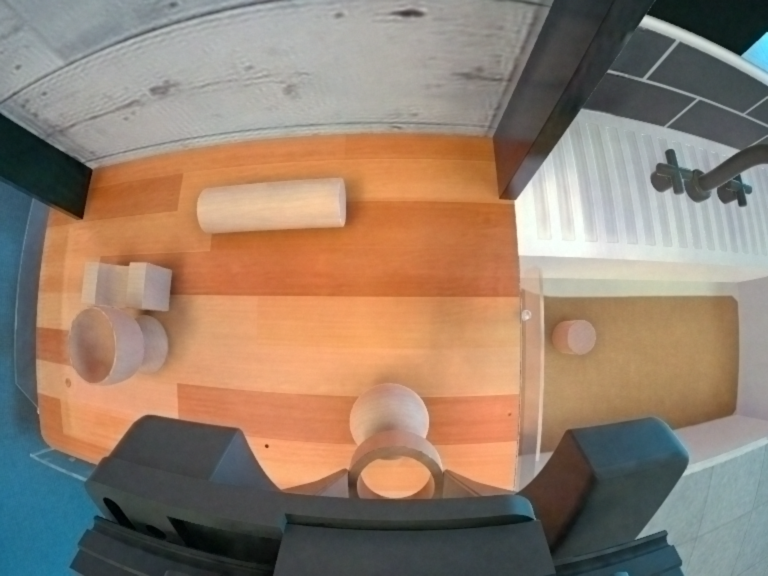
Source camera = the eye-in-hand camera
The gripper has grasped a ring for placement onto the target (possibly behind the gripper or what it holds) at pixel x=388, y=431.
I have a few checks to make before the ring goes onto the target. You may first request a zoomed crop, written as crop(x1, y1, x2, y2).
crop(340, 390, 470, 520)
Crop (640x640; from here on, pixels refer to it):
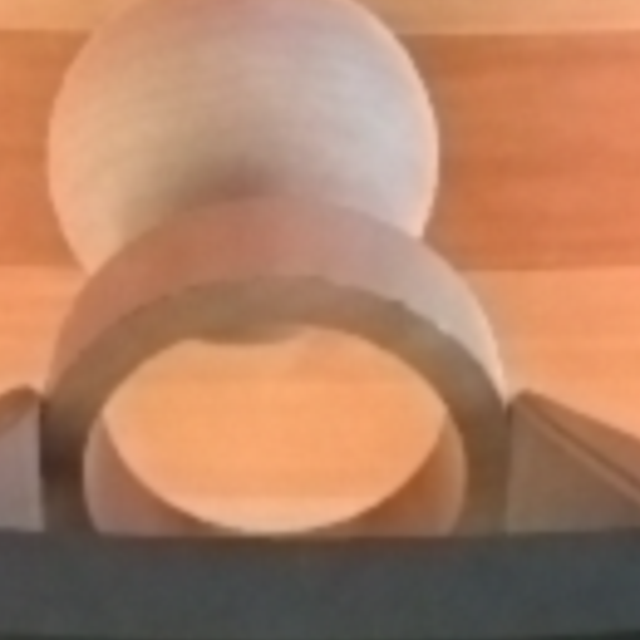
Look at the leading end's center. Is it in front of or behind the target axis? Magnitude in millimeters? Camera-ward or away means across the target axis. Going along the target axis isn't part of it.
behind, 16.0 mm
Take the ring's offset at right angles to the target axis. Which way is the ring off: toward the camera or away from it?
Away from the camera, 16.0 mm.
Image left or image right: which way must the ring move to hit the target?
Image left
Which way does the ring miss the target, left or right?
right
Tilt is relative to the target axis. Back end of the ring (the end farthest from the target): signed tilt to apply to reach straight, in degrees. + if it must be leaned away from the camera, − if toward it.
-10°
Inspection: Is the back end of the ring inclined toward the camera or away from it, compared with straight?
The back end is inclined 10° away from the camera.
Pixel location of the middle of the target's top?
[238, 206]
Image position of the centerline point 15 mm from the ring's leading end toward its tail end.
[274, 480]
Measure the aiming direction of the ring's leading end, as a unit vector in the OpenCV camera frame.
[0.03, -0.05, 1.00]
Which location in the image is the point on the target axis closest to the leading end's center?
[236, 230]
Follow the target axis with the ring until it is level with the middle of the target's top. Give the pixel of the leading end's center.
[274, 363]
